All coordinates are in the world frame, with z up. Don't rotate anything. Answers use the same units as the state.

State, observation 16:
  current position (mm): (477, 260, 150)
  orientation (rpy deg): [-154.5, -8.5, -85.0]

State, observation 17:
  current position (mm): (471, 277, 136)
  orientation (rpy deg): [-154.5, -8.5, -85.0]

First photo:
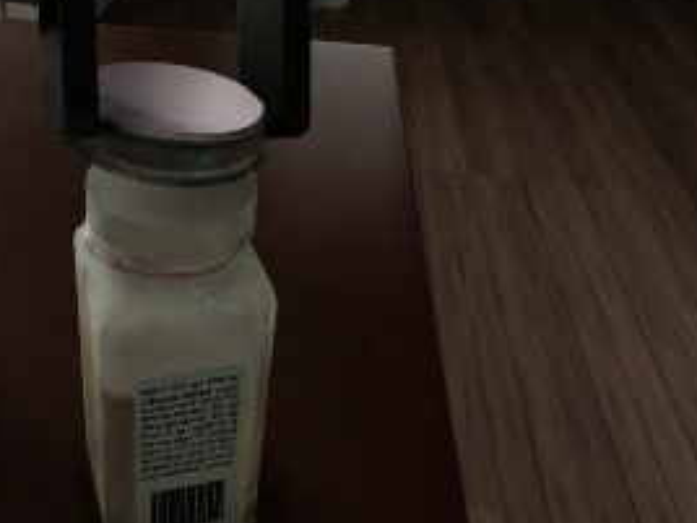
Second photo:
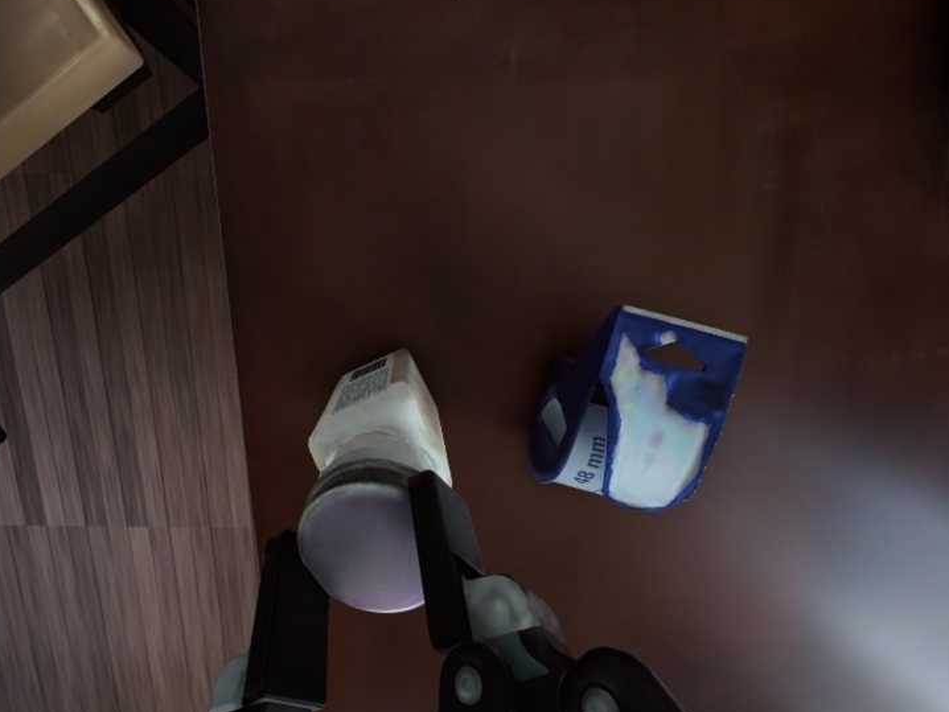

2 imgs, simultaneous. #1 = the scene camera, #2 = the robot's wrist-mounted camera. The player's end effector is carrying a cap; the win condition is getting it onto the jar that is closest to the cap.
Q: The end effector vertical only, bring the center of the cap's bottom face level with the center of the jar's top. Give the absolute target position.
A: (471, 277, 127)
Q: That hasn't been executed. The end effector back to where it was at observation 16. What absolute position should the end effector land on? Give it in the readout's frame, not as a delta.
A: (477, 260, 150)
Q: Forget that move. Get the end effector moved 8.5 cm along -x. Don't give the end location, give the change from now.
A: (-85, 0, 0)
